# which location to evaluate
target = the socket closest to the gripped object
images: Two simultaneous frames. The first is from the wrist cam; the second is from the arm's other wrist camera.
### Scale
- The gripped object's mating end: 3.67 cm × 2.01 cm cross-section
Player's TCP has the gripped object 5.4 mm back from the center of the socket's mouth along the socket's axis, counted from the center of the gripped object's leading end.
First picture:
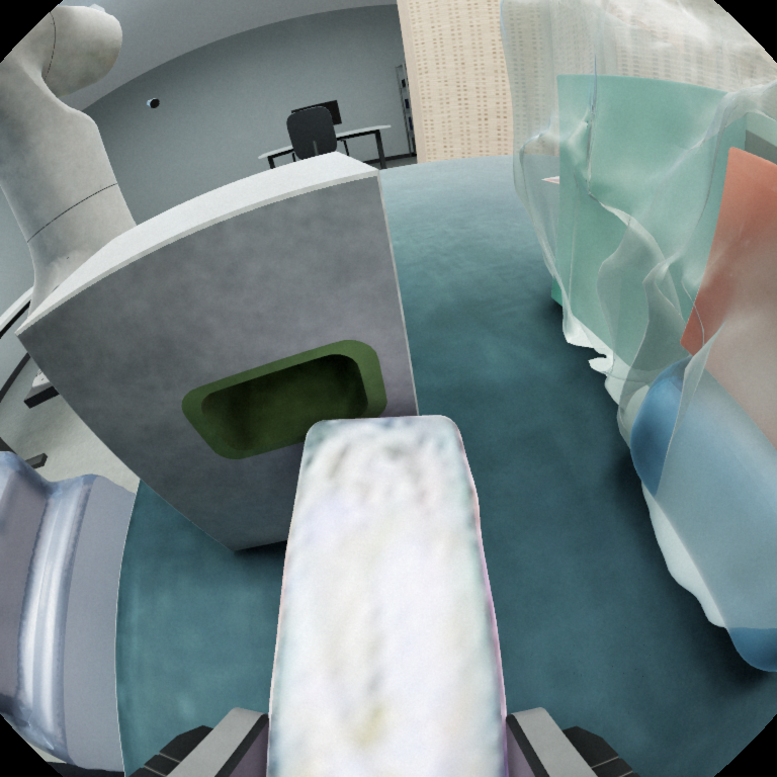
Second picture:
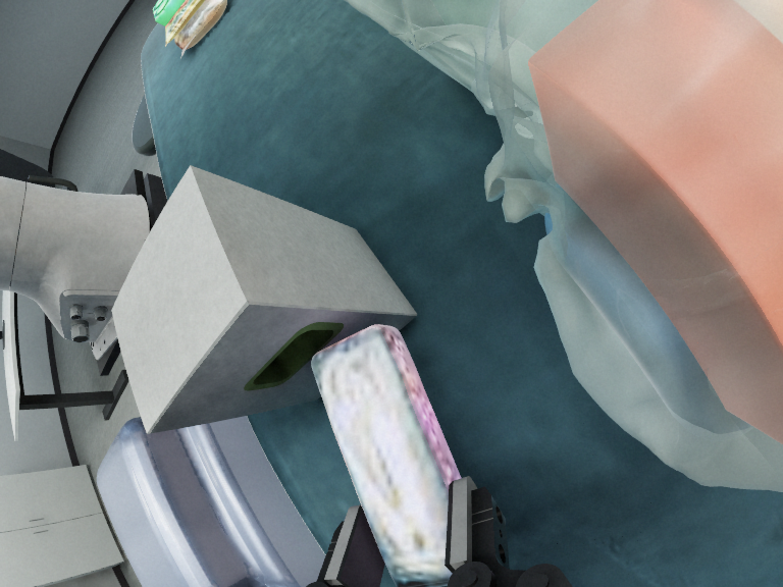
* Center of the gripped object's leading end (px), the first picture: x=384, y=435
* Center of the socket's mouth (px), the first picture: x=285, y=407
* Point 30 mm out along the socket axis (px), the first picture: x=295, y=526
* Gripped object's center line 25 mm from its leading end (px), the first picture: x=385, y=531
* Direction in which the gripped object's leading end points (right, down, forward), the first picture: [-0.02, -0.69, 0.72]
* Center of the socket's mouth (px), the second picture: x=292, y=358
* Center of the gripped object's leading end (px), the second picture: x=351, y=338
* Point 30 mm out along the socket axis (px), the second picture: x=330, y=424
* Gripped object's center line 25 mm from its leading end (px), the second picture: x=374, y=399
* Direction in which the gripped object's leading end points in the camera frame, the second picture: [-0.36, -0.89, 0.28]
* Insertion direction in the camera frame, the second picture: [-0.54, -0.76, 0.35]
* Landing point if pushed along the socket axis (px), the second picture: x=344, y=327
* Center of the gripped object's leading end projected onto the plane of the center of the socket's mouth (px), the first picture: x=379, y=419
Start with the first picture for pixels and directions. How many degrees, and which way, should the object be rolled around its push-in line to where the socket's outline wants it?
7° counterclockwise.
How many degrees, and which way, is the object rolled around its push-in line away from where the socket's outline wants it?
7° clockwise.
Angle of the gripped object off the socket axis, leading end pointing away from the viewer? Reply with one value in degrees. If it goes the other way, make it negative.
-1
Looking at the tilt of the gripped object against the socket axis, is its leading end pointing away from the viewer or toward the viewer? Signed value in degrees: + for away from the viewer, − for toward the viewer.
-1
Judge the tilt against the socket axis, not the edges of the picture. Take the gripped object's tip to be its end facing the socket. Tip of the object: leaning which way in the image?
Right
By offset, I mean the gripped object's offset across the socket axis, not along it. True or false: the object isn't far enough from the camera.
False
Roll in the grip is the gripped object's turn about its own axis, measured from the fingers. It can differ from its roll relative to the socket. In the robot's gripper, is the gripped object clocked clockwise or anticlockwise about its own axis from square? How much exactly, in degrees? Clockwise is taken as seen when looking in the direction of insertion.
0°
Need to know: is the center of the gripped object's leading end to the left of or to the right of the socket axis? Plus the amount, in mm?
Right, 22 mm
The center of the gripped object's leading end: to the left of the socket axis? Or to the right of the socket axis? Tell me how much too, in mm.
Right, 22 mm
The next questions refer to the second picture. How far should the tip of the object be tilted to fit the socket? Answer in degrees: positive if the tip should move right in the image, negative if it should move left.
-11°
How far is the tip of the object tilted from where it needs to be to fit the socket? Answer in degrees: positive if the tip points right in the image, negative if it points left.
+11°
